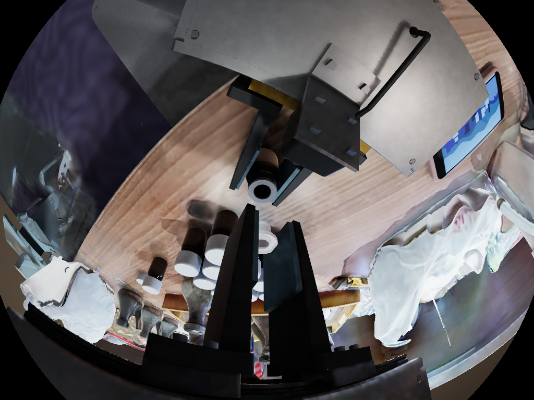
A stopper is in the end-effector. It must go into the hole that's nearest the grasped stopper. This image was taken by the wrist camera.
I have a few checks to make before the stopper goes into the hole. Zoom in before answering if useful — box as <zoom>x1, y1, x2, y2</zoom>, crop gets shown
<zoom>210, 150, 310, 250</zoom>
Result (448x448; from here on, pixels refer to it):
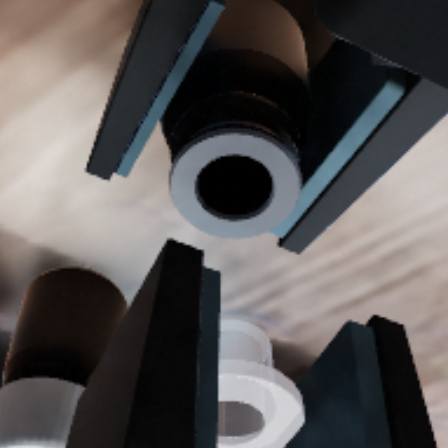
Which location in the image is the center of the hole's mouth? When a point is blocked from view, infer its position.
(235, 188)
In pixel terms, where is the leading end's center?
(230, 347)
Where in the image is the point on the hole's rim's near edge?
(235, 156)
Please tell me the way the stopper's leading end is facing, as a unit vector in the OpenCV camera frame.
[-0.01, -0.61, 0.79]
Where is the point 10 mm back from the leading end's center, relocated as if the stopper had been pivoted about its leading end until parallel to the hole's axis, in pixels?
(229, 407)
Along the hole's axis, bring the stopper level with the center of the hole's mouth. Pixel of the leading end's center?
(233, 221)
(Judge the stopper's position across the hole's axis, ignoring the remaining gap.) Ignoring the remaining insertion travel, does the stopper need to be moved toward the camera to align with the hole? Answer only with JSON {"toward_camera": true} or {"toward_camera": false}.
{"toward_camera": true}
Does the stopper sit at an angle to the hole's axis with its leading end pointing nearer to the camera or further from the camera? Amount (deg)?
0°
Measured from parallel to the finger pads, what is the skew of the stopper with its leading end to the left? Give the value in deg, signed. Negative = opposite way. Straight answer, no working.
0
